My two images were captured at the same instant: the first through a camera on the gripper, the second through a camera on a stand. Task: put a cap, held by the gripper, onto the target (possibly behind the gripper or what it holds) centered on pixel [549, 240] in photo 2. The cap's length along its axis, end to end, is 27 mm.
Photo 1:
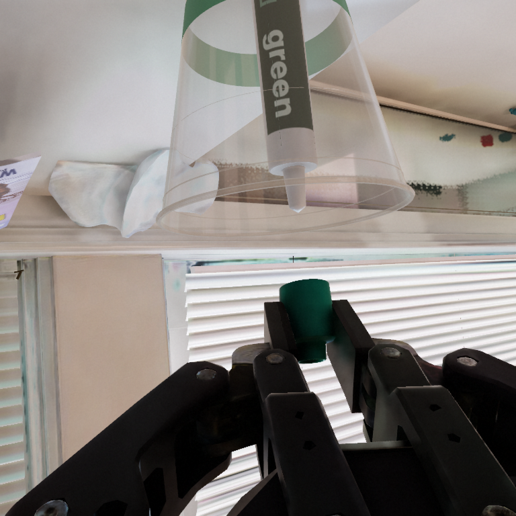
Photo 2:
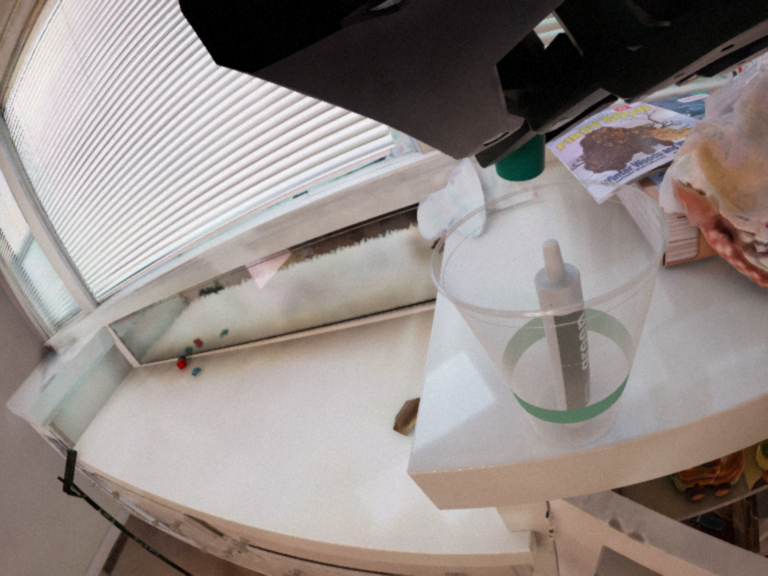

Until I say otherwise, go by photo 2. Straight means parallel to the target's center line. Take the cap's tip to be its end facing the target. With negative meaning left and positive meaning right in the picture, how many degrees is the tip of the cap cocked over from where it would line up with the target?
-11°
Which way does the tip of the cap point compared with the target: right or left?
Left
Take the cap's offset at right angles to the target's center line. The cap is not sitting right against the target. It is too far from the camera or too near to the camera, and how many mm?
Too far from the camera, by 4 mm.
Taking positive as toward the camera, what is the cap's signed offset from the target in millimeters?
-4 mm
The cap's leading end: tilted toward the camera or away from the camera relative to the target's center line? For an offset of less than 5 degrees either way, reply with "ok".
away
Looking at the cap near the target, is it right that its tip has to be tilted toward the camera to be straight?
Yes
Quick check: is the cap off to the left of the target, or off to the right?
It's off to the left.
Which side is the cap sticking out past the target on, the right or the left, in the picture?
left
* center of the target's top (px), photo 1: (297, 211)
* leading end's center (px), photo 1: (303, 285)
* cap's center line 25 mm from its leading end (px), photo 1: (310, 355)
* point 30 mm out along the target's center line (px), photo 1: (306, 295)
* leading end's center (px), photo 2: (520, 168)
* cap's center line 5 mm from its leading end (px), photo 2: (519, 155)
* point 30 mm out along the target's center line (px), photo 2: (528, 159)
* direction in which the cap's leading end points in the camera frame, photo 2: [0.28, 0.67, 0.68]
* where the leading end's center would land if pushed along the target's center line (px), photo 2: (539, 236)
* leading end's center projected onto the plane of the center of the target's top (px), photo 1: (296, 214)
